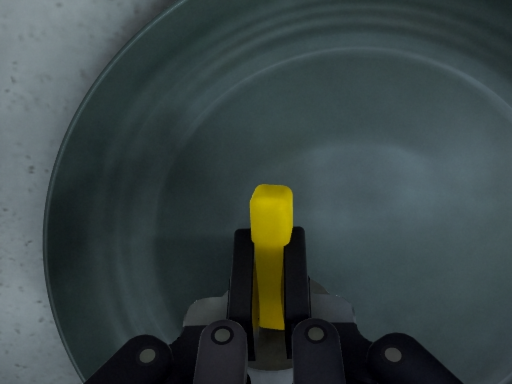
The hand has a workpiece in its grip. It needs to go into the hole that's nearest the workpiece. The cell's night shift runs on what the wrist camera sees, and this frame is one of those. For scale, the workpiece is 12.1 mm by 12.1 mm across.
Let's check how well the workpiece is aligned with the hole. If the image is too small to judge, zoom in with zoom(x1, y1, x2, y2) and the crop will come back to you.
zoom(190, 200, 350, 360)
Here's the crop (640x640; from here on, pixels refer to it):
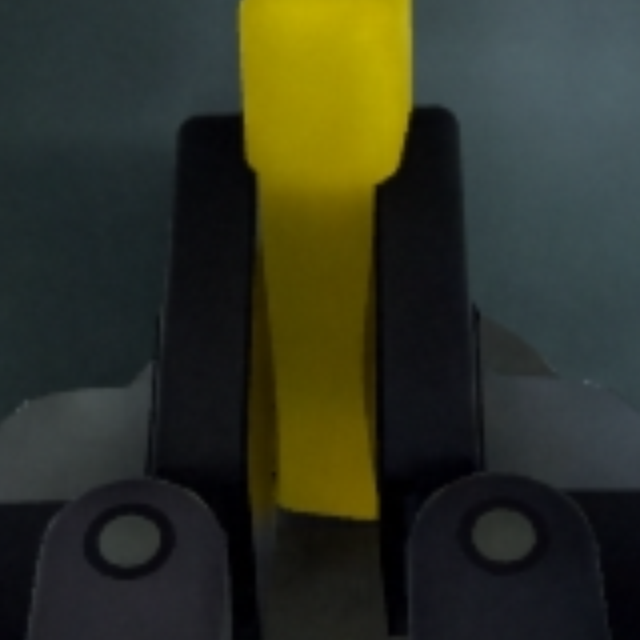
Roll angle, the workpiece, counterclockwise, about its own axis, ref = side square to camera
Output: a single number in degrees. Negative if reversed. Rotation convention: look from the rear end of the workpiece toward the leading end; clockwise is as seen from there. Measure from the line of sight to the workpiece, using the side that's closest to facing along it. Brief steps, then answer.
Across its leading end, its midline runs from (277, 472) to (403, 487)
Square to the camera, that would run from (276, 481) to (403, 478)
So it's rolled about 11° clockwise
=> -11
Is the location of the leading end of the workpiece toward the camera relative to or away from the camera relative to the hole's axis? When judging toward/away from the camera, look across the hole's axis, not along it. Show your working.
Leading end at (339, 479), hole at (338, 464)
Gap along the axis ≈ 2.4 mm
Pushed straight in, it lands at (342, 497)
Its miss has a component of 33.0 px toward the camera
Scale that way ≈ 8.83 px/mm
Offset = 33.0 / 8.83 = 3.7 mm
=> toward
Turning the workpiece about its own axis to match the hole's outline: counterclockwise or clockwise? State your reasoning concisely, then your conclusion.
Across its leading end, its midline runs from (277, 472) to (403, 487)
Matched to the hole, that would run from (276, 479) to (403, 480)
So it's rolled about 9° clockwise
=> counterclockwise
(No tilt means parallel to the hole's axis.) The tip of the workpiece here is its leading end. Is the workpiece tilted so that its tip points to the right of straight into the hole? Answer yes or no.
no
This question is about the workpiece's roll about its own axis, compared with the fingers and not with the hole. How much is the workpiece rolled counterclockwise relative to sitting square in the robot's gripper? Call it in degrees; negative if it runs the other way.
-10
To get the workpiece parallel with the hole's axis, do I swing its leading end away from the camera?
yes
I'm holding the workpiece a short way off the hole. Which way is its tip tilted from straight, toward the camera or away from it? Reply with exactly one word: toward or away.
toward
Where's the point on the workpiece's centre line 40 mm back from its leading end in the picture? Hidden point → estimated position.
(328, 105)
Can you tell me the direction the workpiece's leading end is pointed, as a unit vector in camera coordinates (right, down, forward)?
[0.04, 0.86, 0.50]
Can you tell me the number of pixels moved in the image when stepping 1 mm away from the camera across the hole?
8.7
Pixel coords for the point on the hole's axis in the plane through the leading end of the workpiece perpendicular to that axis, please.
(336, 447)
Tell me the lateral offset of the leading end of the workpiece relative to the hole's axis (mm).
3.7 mm
